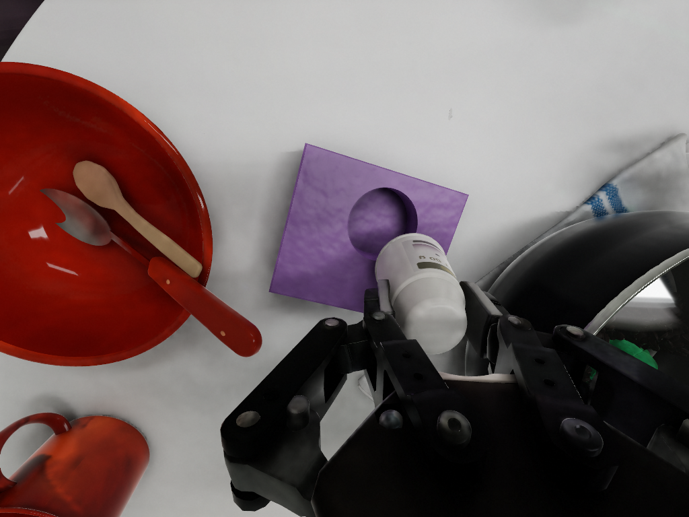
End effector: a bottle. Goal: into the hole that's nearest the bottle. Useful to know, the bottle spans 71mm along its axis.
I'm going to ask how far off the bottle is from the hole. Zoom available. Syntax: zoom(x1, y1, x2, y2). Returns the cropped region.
zoom(270, 160, 480, 370)
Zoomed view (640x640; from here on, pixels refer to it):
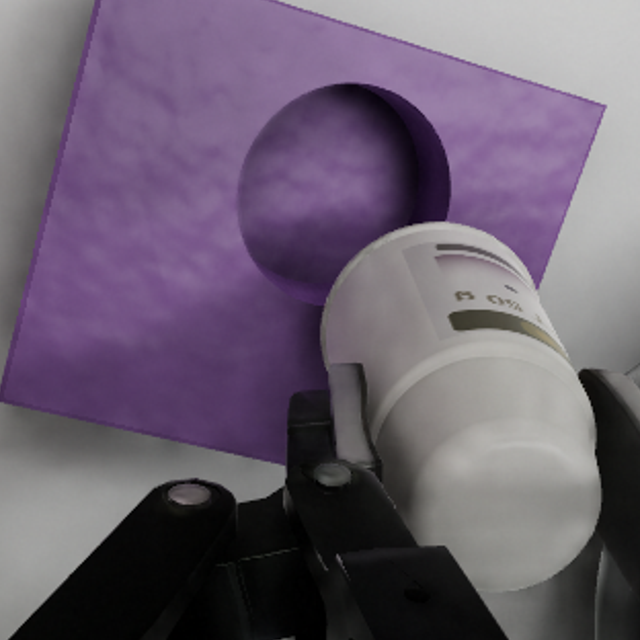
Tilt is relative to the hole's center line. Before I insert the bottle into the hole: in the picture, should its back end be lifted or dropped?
Lifted
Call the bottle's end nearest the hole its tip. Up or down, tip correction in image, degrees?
Down 5°
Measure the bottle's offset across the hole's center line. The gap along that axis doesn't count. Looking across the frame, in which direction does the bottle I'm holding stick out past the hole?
To the right.
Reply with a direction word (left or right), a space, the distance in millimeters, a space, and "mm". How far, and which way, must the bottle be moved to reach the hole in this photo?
left 16 mm
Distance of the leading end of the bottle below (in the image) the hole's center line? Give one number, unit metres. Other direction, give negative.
0.026
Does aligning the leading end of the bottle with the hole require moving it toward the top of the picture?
yes
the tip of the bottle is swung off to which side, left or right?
right
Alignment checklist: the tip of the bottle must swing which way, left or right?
left
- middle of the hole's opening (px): [344, 198]
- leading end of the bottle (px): [428, 327]
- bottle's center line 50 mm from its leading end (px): [474, 444]
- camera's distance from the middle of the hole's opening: 20.2 cm
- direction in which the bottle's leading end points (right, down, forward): [0.06, -0.35, 0.94]
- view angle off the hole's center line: 16 deg
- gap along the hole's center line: 0.013 m
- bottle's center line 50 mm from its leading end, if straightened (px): [529, 418]
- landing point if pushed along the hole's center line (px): [409, 311]
